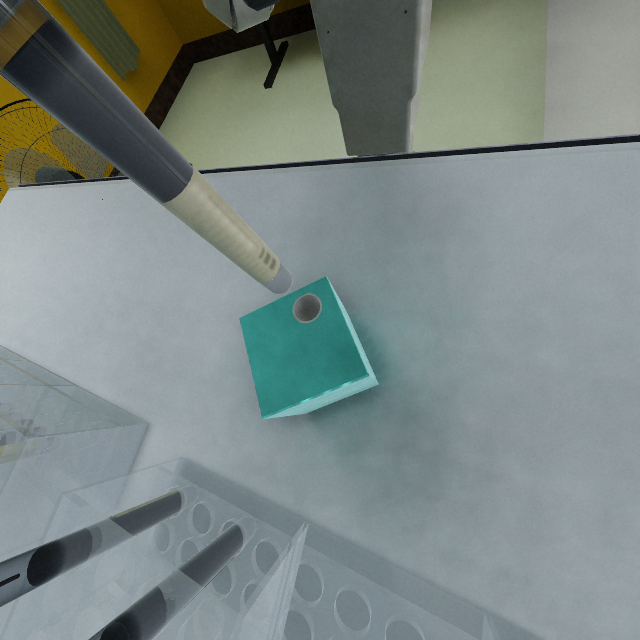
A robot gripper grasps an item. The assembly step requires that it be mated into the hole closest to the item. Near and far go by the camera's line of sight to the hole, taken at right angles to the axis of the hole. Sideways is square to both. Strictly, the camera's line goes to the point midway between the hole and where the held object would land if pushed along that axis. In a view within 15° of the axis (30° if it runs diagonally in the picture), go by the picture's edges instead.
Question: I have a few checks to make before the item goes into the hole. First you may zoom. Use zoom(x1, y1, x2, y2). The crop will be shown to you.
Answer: zoom(190, 190, 340, 340)
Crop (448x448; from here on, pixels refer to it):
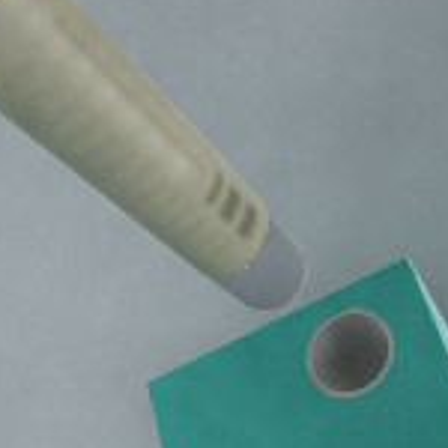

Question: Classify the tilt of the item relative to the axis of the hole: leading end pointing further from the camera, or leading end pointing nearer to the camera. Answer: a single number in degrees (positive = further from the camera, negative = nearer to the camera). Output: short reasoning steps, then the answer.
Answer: If it were straight, the item would be seen about 37° from end-on
It's seen about 41° from end-on
Its tail end leans 41 - 37 = 4° further from the camera, so its leading end points nearer to the camera
So: -4

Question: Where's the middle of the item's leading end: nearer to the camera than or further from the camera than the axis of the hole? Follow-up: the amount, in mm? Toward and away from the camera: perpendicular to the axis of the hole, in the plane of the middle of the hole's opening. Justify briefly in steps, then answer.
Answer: Leading end at (278, 281), hole at (348, 352)
Gap along the axis ≈ 11.9 mm
Pushed straight in, it lands at (316, 321)
Its miss has a component of 44.6 px further from the camera
Scale that way ≈ 6.6 px/mm
Offset = 44.6 / 6.6 = 6.8 mm
So: further, 6.8 mm

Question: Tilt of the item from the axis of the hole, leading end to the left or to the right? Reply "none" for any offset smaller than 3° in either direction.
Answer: none

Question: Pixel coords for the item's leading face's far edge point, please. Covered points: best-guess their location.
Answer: (258, 261)

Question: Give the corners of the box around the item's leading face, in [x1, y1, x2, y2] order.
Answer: [245, 248, 312, 316]

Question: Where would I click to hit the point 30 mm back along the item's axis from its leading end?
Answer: (97, 113)

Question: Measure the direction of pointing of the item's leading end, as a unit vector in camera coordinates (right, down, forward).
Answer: [0.36, 0.33, 0.87]

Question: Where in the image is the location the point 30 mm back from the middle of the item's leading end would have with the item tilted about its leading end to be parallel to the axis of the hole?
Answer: (119, 118)
